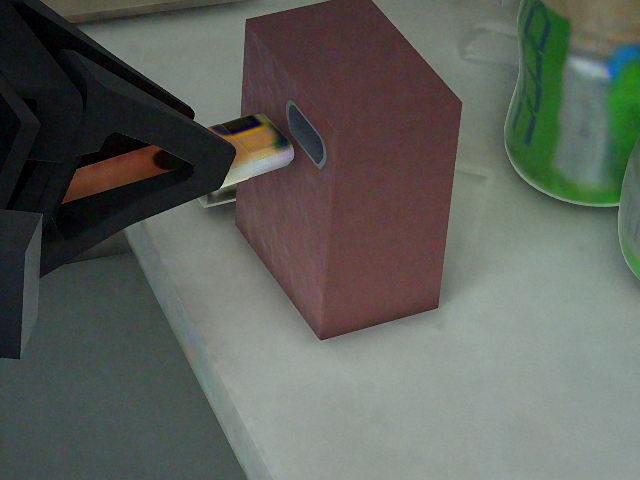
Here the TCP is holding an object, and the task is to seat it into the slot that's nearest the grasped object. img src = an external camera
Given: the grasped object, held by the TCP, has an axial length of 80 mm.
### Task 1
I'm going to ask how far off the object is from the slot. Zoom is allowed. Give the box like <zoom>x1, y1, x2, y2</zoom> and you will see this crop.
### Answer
<zoom>230, 50, 390, 210</zoom>
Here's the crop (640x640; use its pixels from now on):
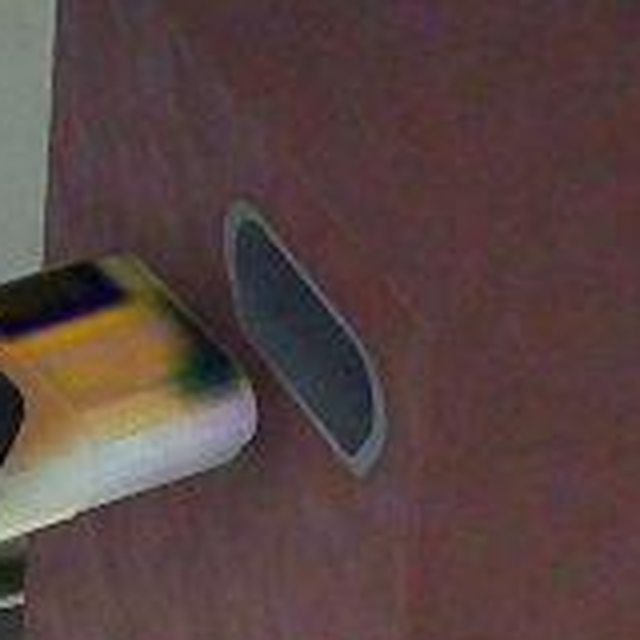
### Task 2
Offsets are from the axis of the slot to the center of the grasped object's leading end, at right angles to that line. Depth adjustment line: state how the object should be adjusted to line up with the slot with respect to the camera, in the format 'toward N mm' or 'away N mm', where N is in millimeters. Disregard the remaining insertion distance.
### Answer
toward 15.9 mm
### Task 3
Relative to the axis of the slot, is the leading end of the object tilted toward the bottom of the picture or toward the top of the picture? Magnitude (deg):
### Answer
Up, 4°
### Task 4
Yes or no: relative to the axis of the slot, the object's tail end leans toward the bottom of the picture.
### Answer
Yes
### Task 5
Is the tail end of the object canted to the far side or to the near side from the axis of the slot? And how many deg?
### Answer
Near side, 4°
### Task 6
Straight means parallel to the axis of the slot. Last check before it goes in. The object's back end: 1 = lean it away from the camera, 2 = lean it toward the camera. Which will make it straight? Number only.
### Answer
1
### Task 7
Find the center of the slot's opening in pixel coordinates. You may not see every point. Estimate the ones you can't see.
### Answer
(302, 339)
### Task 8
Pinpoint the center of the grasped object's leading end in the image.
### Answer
(185, 351)
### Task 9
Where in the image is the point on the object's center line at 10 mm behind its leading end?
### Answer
(71, 388)
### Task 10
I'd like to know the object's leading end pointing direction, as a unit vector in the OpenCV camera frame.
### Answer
[0.85, -0.30, 0.44]
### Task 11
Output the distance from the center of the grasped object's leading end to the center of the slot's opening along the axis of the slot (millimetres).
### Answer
2.9 mm
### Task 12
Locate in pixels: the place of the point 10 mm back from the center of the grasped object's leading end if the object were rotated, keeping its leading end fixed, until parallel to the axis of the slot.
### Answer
(65, 380)
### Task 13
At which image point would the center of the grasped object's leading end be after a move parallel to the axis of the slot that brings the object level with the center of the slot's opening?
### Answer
(220, 342)
